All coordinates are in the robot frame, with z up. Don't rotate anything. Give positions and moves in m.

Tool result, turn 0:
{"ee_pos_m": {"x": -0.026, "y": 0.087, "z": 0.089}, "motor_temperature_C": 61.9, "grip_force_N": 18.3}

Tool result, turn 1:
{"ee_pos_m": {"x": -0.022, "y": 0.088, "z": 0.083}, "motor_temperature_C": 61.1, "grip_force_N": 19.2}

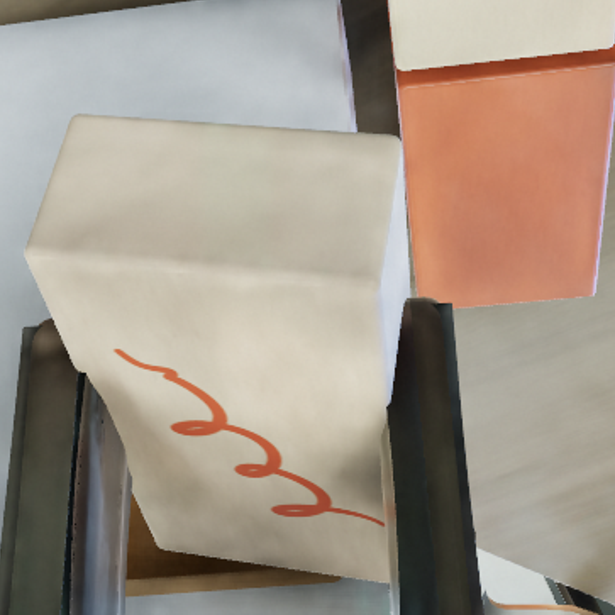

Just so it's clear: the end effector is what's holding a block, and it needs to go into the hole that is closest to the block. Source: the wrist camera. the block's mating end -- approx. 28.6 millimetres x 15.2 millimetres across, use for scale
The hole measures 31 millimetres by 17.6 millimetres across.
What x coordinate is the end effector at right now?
-0.022 m
